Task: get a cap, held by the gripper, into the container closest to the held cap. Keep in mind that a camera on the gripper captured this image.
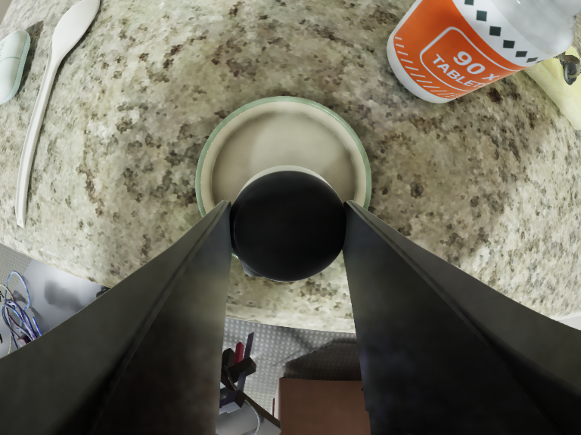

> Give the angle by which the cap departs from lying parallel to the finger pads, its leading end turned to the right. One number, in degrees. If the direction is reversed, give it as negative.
+1
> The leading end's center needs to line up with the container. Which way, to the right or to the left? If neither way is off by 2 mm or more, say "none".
none
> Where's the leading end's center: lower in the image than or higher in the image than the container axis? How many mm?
12.9 mm lower
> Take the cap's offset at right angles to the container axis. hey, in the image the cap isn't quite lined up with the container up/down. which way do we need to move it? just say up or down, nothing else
up
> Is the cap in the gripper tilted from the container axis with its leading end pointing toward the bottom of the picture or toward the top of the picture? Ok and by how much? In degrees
13 degrees up
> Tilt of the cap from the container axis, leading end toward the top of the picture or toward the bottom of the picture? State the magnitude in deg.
13 degrees up
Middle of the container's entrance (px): [283, 183]
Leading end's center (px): [287, 217]
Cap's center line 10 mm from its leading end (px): [288, 228]
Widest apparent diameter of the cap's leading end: 106 px
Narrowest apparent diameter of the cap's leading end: 99 px
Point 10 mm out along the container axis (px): [283, 183]
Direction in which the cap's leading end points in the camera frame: [-0.04, -0.35, 0.93]
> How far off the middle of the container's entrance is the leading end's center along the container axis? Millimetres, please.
Unclear from nearly end-on: roughly 1 to 12 mm. A look from the side would settle it.
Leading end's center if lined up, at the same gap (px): [283, 183]
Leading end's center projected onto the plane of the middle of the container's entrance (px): [286, 215]
